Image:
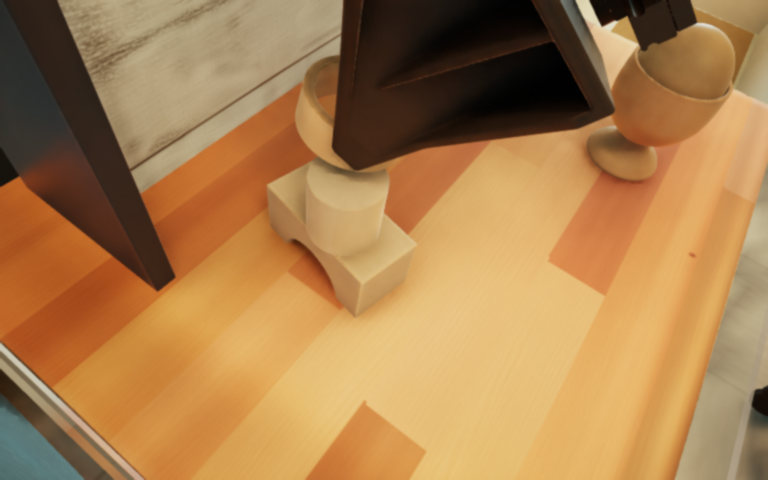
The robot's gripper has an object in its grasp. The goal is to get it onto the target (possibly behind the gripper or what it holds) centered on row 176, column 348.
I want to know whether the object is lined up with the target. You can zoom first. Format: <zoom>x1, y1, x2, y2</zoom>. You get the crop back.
<zoom>250, 60, 440, 250</zoom>
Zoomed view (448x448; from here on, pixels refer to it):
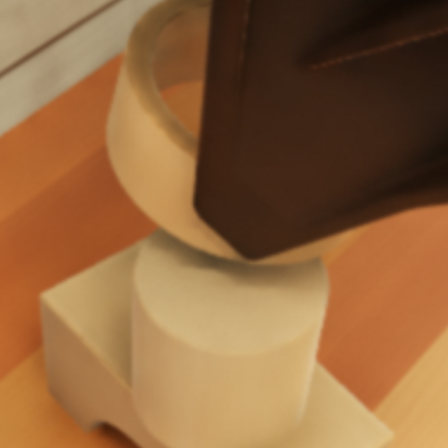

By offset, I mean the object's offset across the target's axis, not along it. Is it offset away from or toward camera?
Away

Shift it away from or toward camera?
Toward

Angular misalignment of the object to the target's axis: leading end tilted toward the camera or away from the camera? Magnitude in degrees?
away, 1 degree

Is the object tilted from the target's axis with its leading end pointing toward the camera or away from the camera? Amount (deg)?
away, 1 degree

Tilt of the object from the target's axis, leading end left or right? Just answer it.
left

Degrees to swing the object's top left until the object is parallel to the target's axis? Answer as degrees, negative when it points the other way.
+11
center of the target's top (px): (232, 275)
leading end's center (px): (239, 160)
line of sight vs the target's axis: 43 degrees
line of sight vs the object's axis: 48 degrees
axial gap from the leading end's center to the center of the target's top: 7.0 mm
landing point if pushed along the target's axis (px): (236, 194)
